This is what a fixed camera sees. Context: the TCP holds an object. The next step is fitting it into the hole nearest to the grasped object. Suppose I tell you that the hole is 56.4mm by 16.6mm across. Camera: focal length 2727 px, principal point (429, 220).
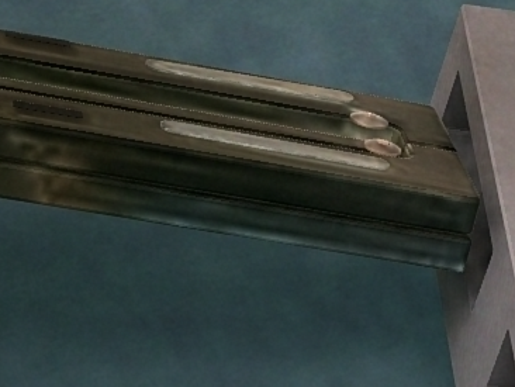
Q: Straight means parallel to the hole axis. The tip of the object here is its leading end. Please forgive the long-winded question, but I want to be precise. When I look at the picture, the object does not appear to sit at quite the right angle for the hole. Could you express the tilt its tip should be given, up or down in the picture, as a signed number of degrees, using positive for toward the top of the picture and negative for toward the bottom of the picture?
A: +2.9°
